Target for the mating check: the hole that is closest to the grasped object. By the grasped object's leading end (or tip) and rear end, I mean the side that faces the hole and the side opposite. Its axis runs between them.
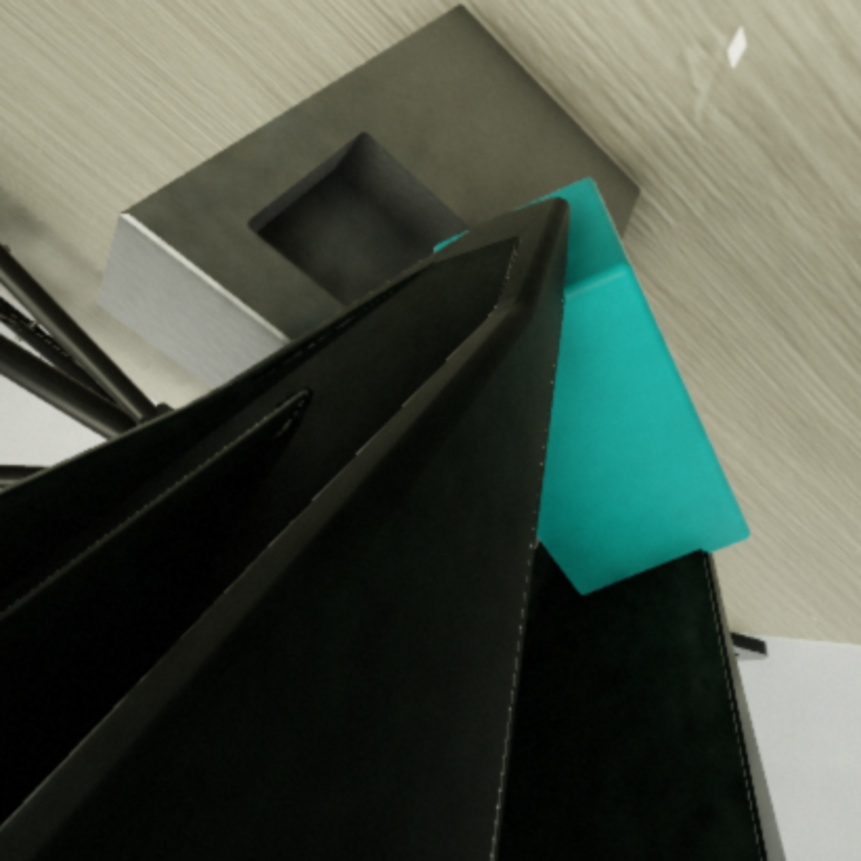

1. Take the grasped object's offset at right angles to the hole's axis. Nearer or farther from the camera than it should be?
nearer
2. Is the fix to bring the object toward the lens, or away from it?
Away from the lens, 10 mm.
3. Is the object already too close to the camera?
Yes
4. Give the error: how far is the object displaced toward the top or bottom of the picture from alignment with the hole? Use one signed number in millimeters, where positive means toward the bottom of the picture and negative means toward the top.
+28 mm
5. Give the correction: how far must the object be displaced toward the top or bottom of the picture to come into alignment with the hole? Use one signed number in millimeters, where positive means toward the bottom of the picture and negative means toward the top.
-28 mm
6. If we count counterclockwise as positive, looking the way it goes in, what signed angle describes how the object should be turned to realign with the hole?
-3.4°
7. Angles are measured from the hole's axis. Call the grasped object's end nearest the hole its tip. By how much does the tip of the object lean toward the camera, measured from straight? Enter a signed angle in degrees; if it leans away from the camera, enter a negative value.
35.2°
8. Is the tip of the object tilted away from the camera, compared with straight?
No
